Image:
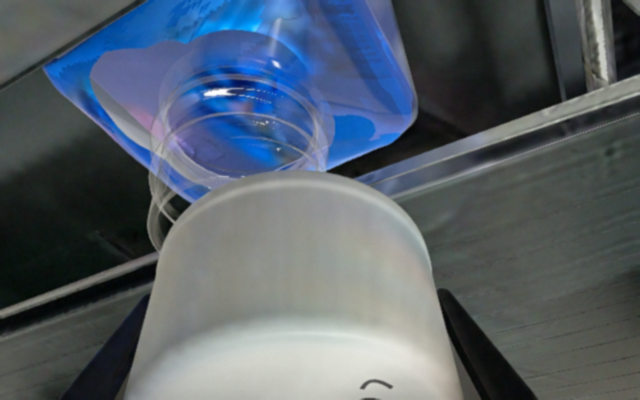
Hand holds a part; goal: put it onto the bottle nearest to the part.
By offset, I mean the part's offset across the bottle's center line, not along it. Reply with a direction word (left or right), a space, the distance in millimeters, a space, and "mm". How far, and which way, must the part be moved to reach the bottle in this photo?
left 10 mm

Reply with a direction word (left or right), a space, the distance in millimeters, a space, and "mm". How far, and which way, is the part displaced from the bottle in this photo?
right 10 mm

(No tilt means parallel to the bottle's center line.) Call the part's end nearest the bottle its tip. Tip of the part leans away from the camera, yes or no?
Yes

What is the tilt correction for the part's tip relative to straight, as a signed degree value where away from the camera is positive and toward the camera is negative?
-12°

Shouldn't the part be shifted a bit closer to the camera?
No

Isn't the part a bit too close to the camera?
Yes

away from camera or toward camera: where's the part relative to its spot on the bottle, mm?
toward camera, 11 mm
